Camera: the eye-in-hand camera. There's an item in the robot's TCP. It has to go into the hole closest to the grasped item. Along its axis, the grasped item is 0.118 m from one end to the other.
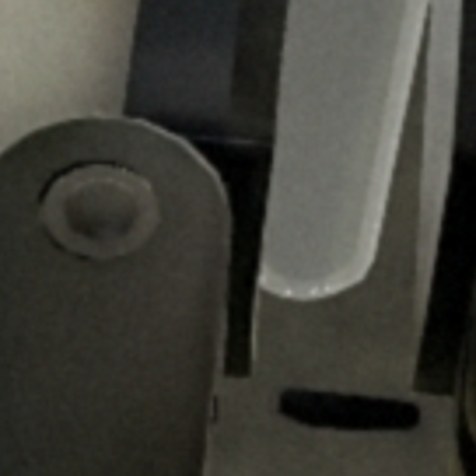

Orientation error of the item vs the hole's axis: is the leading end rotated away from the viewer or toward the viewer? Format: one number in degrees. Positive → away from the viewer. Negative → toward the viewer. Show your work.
If it were straight, the item would be seen about 22° from end-on
It's seen about 33° from end-on
Its back end leans 33 - 22 = 11° away from the viewer, so its leading end points toward the viewer
So: -11
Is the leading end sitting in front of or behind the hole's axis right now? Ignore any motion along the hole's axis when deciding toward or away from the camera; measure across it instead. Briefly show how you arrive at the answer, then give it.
Leading end at (295, 290), hole at (347, 412)
Gap along the axis ≈ 17.5 mm
Pushed straight in, it lands at (281, 370)
Its miss has a component of 27.1 px away from the viewer
Scale that way ≈ 11.97 px/mm
Offset = 27.1 / 11.97 = 2.3 mm
So: Behind
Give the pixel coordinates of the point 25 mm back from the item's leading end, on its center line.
(329, 88)
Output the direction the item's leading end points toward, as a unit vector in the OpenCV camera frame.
[-0.07, 0.59, 0.80]
